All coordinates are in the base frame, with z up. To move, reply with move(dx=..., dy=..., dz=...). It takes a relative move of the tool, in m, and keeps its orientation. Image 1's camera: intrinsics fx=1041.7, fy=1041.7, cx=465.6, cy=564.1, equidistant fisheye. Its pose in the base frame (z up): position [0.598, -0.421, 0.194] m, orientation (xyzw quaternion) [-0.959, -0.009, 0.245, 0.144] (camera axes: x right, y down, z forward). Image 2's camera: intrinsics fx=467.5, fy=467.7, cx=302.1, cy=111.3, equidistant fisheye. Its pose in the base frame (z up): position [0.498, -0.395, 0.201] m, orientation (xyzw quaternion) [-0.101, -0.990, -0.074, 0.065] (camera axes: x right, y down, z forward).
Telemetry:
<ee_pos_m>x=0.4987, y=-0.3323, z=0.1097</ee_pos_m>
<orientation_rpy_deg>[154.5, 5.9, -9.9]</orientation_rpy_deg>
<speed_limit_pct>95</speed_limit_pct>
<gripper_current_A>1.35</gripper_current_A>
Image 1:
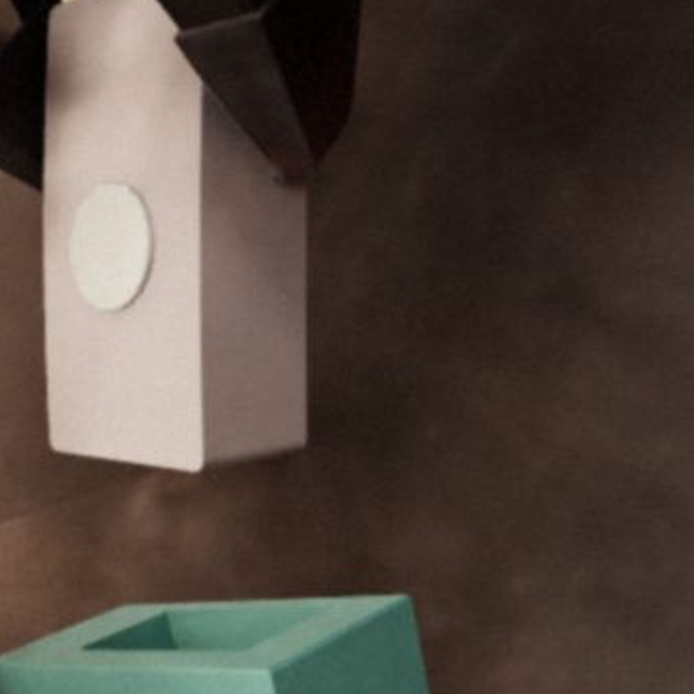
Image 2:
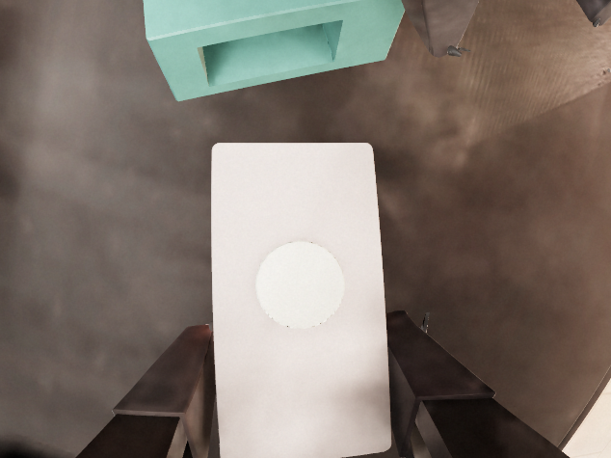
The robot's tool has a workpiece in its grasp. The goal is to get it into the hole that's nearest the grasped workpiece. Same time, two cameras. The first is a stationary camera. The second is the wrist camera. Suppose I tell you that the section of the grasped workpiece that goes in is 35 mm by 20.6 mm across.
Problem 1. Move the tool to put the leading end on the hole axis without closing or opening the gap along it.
move(dx=-0.0018, dy=-0.0001, dz=0.0001)
